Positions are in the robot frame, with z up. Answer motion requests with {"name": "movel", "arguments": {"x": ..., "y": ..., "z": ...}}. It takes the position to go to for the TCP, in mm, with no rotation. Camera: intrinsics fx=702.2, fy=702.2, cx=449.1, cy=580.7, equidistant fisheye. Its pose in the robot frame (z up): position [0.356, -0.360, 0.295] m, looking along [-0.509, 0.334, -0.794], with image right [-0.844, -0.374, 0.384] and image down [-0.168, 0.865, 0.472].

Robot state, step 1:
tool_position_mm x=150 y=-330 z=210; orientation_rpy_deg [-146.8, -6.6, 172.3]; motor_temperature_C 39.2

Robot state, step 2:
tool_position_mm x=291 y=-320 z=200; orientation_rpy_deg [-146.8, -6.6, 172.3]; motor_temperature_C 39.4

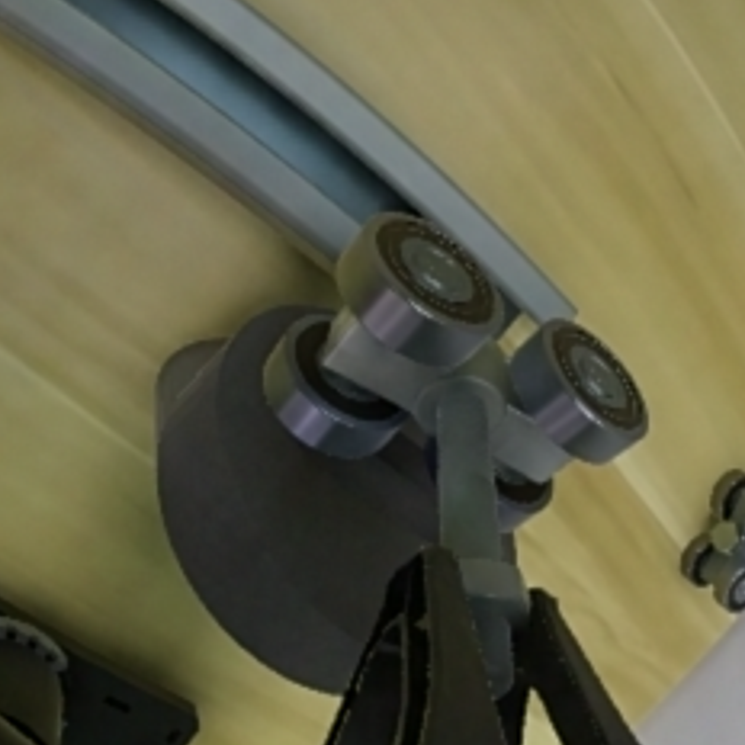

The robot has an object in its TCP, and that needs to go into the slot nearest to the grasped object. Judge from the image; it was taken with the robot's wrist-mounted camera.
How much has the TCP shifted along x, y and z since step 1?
x=141 y=10 z=-10
